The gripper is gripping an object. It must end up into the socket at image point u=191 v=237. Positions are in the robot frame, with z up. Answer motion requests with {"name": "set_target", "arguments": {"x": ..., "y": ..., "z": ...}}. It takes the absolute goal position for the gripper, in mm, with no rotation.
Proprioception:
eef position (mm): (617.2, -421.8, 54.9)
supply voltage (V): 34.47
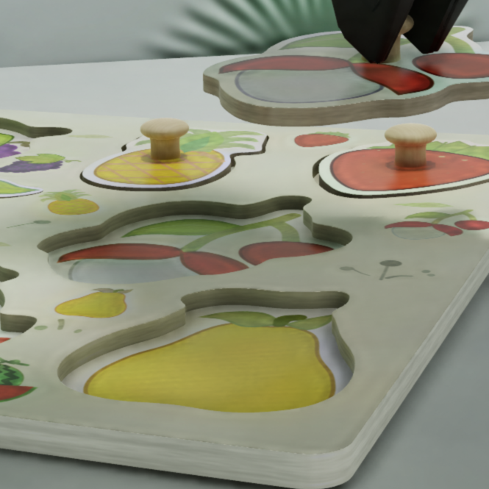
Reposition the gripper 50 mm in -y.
{"name": "set_target", "arguments": {"x": 617.2, "y": -471.8, "z": 54.9}}
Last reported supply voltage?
34.47 V
